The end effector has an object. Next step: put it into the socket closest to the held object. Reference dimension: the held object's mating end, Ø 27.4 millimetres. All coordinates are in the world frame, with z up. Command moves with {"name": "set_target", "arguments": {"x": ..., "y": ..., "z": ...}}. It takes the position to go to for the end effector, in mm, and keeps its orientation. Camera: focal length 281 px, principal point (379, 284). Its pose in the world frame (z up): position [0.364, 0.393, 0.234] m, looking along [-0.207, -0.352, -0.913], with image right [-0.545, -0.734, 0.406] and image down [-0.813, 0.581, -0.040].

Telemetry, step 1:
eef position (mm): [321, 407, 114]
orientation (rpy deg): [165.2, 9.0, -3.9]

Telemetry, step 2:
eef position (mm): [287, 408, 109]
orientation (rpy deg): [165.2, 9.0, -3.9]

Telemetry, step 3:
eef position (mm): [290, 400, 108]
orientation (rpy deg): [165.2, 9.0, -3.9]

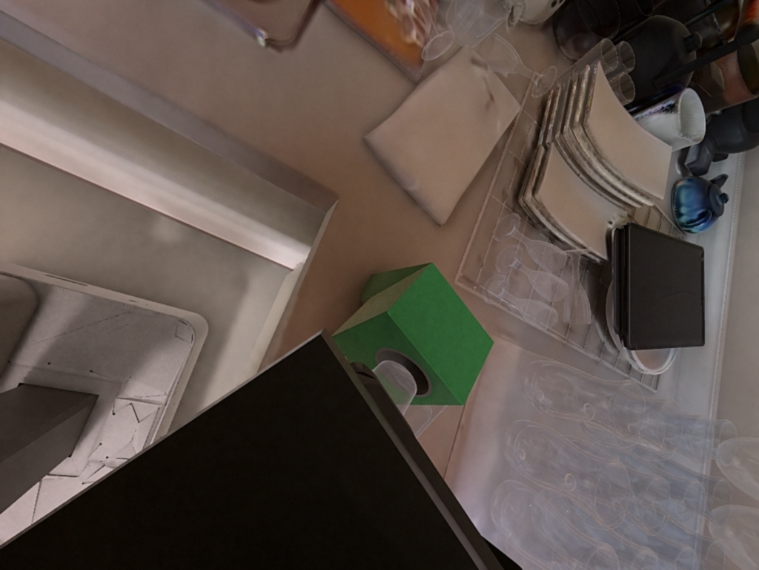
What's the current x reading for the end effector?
290 mm
